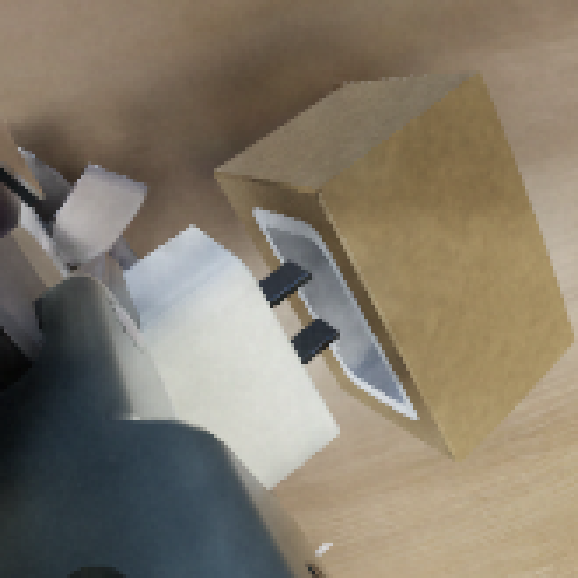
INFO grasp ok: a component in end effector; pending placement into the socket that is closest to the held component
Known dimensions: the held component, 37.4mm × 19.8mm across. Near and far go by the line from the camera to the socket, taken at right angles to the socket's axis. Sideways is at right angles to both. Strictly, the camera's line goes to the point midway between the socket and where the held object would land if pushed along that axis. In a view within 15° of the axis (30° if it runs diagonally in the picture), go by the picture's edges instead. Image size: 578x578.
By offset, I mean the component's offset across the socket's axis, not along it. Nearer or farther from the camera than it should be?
nearer

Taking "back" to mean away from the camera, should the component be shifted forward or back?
back

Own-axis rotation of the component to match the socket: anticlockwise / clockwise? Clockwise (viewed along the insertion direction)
anticlockwise

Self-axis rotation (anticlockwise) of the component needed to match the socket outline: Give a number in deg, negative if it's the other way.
9

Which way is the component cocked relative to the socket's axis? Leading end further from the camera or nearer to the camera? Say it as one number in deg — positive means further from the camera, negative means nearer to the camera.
-1

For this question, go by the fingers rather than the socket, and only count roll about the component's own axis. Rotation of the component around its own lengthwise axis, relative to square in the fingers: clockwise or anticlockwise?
clockwise
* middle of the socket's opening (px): [336, 317]
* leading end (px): [316, 298]
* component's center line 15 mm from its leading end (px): [239, 357]
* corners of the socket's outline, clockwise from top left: [261, 222], [317, 241], [410, 409], [349, 373]
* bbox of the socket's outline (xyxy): [261, 222, 410, 409]
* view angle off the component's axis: 75°
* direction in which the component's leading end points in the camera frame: [0.77, -0.54, 0.34]
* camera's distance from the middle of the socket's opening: 11.4 cm
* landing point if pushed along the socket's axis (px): [340, 279]
